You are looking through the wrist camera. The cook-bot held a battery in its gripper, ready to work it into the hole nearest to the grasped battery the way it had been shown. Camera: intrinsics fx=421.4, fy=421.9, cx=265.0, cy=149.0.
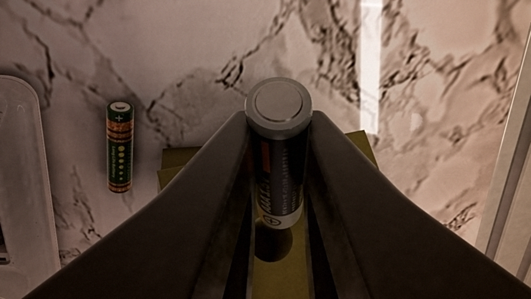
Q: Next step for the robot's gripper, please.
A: Tilt the battery's tail end 15° right and 10° toward the bottom of the picture, pivoting on its leading end. Shift the battery 3.1 mm right and 3.0 mm toward the bottom of the picture. Then push it straight in.
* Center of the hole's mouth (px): [270, 238]
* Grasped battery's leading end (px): [279, 210]
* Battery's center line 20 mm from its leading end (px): [279, 170]
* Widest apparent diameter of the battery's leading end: 43 px
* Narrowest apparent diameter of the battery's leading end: 40 px
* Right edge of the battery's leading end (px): [301, 209]
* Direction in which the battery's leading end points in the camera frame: [0.03, 0.51, 0.86]
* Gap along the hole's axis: 22.6 mm
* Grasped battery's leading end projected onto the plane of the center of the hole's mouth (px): [259, 227]
